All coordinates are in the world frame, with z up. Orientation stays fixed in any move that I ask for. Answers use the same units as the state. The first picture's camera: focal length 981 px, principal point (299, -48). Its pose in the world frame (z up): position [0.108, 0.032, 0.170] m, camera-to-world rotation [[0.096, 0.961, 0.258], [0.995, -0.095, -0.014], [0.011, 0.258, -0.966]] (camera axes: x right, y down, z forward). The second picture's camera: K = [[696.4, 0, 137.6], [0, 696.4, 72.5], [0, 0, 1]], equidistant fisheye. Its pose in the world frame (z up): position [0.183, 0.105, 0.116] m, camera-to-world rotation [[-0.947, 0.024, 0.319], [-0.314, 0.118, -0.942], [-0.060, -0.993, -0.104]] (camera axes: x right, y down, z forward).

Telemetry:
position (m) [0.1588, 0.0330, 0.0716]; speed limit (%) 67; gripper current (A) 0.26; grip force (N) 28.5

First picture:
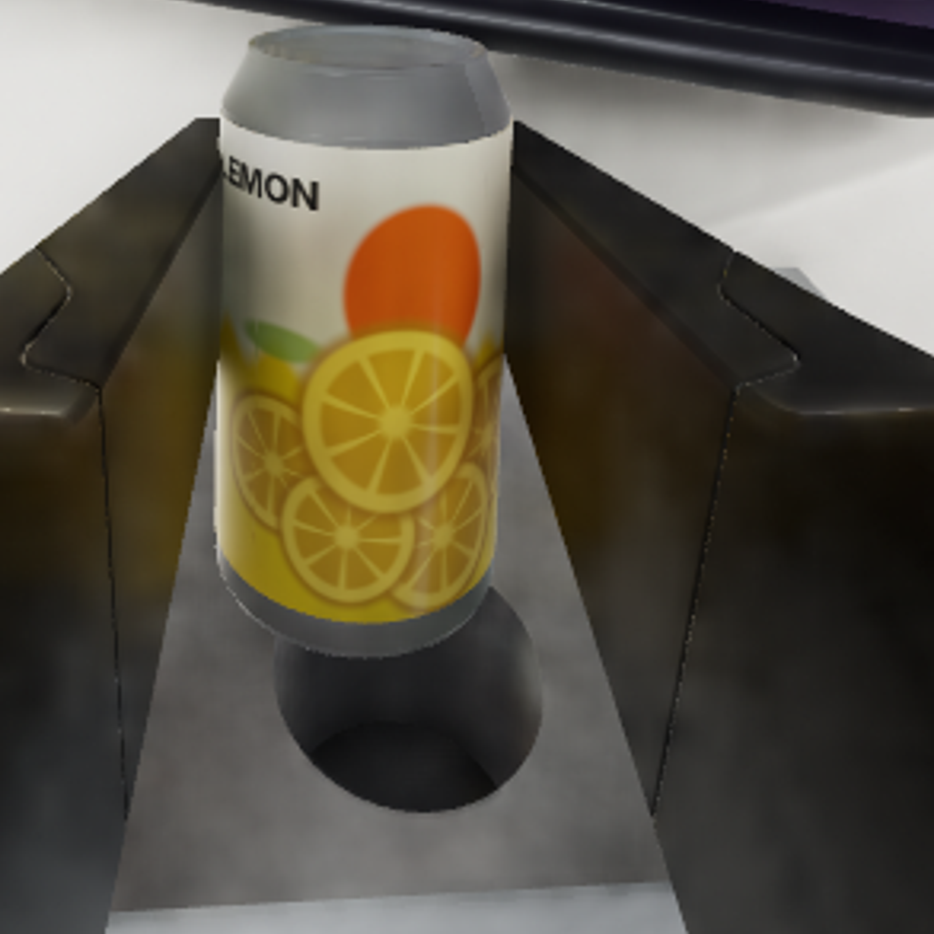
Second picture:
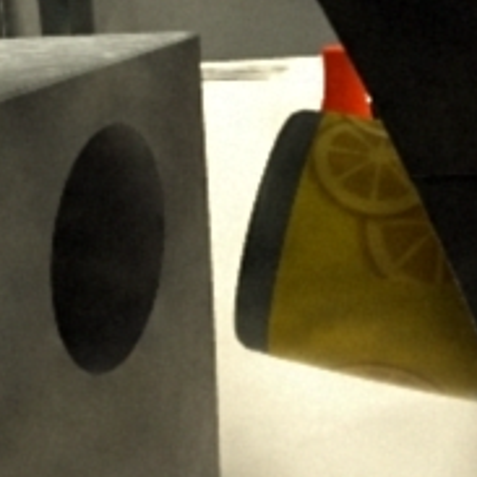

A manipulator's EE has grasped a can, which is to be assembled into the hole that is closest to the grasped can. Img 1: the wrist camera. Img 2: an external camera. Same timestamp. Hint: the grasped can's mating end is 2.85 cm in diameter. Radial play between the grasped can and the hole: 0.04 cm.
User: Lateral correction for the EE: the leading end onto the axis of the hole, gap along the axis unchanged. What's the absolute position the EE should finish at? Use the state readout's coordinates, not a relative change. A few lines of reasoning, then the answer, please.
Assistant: Now at [0.1588, 0.0330, 0.0716]
Move by [0.0006, 0.0061, -0.0018]
x: 0.1588 + 0.0006 = 0.1594
y: 0.0330 + 0.0061 = 0.0391
z: 0.0716 - 0.0018 = 0.0698
Answer: [0.1594, 0.0391, 0.0698]
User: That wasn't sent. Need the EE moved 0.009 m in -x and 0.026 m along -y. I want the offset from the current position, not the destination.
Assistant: [-0.0090, -0.0260, 0.0000]
